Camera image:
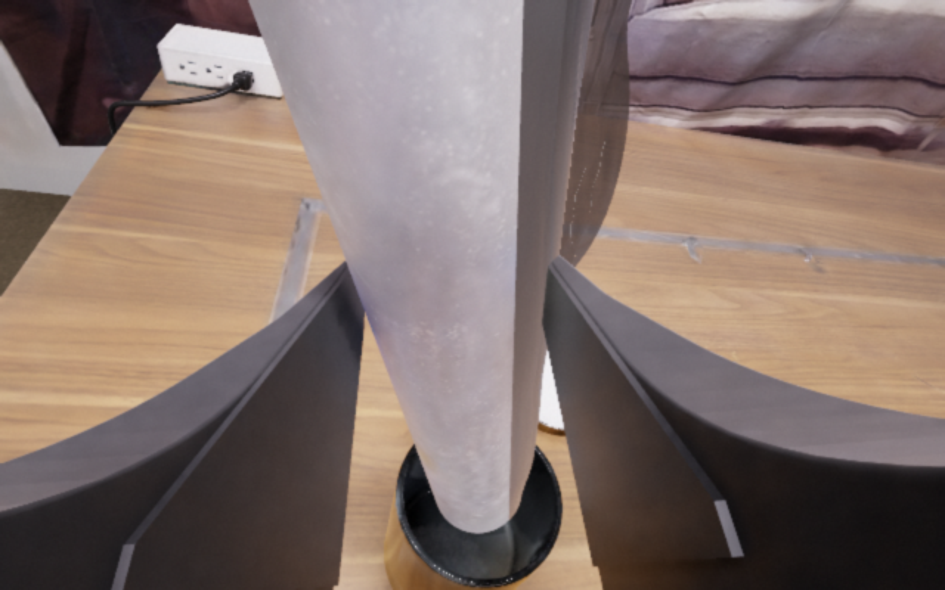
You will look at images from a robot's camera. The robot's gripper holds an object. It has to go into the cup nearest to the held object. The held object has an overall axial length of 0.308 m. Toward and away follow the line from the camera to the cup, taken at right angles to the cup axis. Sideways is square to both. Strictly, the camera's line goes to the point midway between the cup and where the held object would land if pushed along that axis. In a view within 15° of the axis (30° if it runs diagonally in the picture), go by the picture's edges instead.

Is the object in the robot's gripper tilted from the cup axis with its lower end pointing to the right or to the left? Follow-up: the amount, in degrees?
9° right
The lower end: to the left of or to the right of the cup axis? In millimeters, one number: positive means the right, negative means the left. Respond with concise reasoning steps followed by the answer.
Lower end at [478, 486], cup at [481, 492]
Gap along the axis ≈ 10.8 mm
Pushed straight in, it lands at [474, 494]
Its miss has a component of 5.2 px to the left
Scale that way ≈ 1.89 px/mm
Offset = 5.2 / 1.89 = 2.8 mm
=> -2.8
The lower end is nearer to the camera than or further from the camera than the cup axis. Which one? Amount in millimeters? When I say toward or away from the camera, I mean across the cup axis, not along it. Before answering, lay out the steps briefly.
Lower end at [478, 486], cup at [481, 492]
Gap along the axis ≈ 10.8 mm
Pushed straight in, it lands at [474, 494]
Its miss has a component of 5.7 px nearer to the camera
Scale that way ≈ 1.79 px/mm
Offset = 5.7 / 1.79 = 3.2 mm
=> 3.2 mm nearer
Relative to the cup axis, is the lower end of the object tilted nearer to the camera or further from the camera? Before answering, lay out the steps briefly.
Lower end at [478, 486]
50 mm back along its center line: [474, 453]
If it were straight, that would be at [499, 444]
The difference has a component of 18.5 px nearer to the camera
At about 2.02 px/mm, that's 18.5 / 2.02 = 9.2 mm
Its top leans asin(9.2 / 50) = 11° that way, so its lower end points further from the camera
=> Further
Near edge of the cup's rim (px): [443, 567]
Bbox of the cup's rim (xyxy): [402, 421, 556, 579]
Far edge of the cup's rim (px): [512, 430]
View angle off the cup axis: 24°
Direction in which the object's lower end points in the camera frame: [0.04, 0.59, 0.80]
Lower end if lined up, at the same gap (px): [485, 484]
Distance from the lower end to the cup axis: 4.2 mm
